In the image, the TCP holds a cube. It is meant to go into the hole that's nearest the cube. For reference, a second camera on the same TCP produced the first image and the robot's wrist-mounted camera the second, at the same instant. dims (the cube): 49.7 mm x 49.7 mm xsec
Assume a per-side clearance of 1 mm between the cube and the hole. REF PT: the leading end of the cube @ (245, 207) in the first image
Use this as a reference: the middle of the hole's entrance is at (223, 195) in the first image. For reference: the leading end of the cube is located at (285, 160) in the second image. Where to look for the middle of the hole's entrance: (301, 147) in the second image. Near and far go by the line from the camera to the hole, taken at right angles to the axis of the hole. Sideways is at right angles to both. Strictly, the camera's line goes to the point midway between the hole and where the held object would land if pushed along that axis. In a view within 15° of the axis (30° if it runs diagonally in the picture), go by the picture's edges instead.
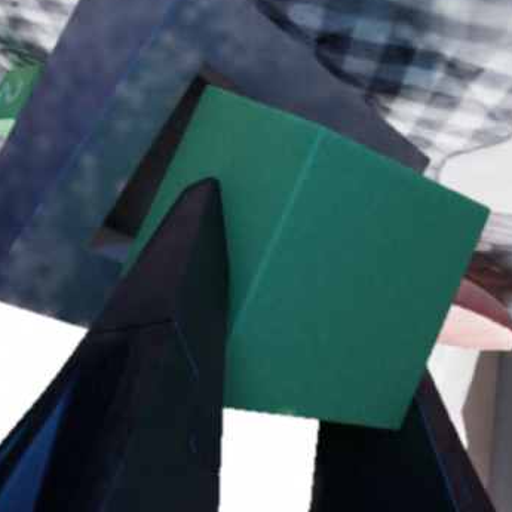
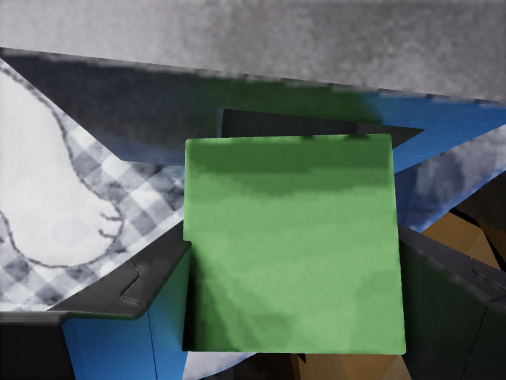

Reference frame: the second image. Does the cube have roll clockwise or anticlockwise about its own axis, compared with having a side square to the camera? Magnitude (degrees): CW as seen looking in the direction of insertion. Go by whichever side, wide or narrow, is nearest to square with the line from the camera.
clockwise, 1°

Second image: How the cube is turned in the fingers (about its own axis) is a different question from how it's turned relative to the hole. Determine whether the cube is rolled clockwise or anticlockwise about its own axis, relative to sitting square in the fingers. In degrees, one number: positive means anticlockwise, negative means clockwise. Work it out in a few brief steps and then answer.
Across its leading end, its midline runs from (205, 162) to (367, 158)
Square in the fingers, that would run from (203, 159) to (365, 160)
So it's rolled about 6° anticlockwise
Answer: 6

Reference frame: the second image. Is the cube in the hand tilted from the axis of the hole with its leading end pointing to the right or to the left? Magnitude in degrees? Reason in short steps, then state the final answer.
Leading end at (285, 160)
30 mm back along its center line: (287, 259)
If it were straight, that would be at (278, 259)
The difference has a component of 8.5 px to the right
At about 3.42 px/mm, that's 8.5 / 3.42 = 2.5 mm
Its back end leans asin(2.5 / 30) = 5° that way, so its leading end points to the left
Answer: left, 5°

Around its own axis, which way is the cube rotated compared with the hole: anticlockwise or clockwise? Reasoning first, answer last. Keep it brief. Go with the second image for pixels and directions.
Across its leading end, its midline runs from (205, 162) to (367, 158)
Matched to the hole, that would run from (203, 159) to (364, 161)
So it's rolled about 8° anticlockwise
Answer: anticlockwise

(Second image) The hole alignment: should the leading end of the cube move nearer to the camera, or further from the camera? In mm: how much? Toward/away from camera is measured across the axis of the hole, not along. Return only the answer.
further, 0.5 mm

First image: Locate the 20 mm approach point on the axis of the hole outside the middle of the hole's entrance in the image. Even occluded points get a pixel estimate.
(265, 224)

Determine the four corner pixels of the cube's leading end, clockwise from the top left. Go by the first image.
(205, 83), (350, 151), (278, 314), (117, 275)

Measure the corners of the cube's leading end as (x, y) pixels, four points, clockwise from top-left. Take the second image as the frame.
(184, 138), (392, 132), (351, 175), (218, 177)

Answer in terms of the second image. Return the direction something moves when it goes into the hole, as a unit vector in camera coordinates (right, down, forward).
[0.08, -0.98, 0.16]

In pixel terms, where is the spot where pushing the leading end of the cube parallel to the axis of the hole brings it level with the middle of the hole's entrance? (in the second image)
(286, 146)

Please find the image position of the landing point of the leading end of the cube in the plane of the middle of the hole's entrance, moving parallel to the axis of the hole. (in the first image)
(236, 201)
